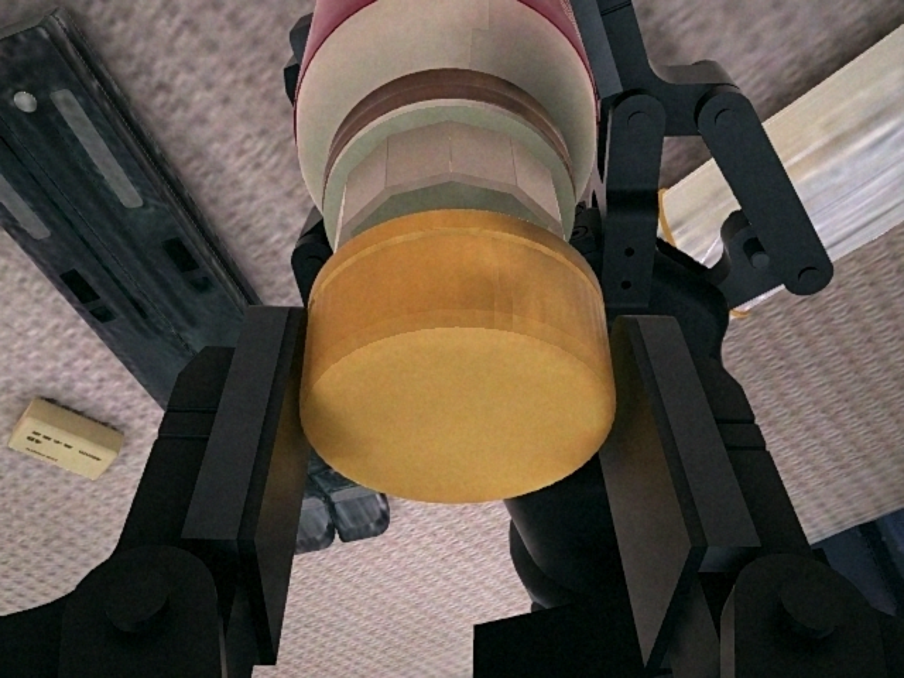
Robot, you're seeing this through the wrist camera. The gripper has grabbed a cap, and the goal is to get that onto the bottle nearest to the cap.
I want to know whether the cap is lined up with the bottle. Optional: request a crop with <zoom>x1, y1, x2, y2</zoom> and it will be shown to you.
<zoom>220, 100, 670, 550</zoom>
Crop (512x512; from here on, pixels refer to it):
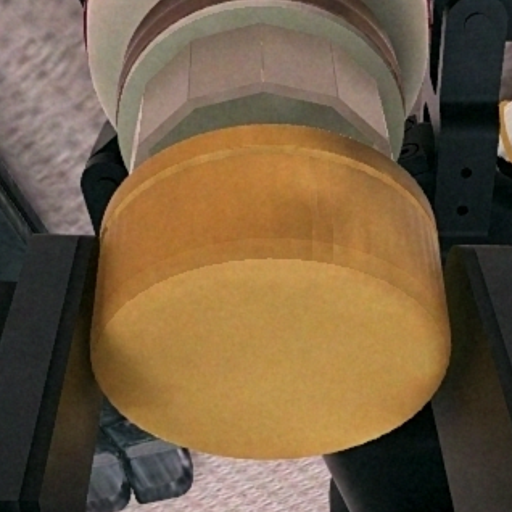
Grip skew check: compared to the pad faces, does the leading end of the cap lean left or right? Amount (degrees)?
0°
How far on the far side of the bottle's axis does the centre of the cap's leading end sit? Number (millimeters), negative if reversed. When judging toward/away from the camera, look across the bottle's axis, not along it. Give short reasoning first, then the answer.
Leading end at [268, 250], bottle at [263, 199]
Gap along the axis ≈ 7.7 mm
Pushed straight on, it lands at [266, 209]
Its miss has a component of 10.2 px away from the camera
Scale that way ≈ 6.24 px/mm
Offset = 10.2 / 6.24 = 1.6 mm
Answer: 1.6
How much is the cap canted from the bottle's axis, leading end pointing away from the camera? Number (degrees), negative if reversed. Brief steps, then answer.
Leading end at [268, 250]
10 mm back along its center line: [269, 316]
If it were straight, that would be at [270, 309]
The difference has a component of 7.3 px away from the camera
At about 6.25 px/mm, that's 7.3 / 6.25 = 1.2 mm
Its tail end leans asin(1.2 / 10) = 7° that way, so its leading end points toward the camera
Answer: -7
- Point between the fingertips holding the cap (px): [272, 332]
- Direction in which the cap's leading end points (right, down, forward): [-0.01, -0.76, 0.65]
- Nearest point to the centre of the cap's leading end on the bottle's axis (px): [264, 240]
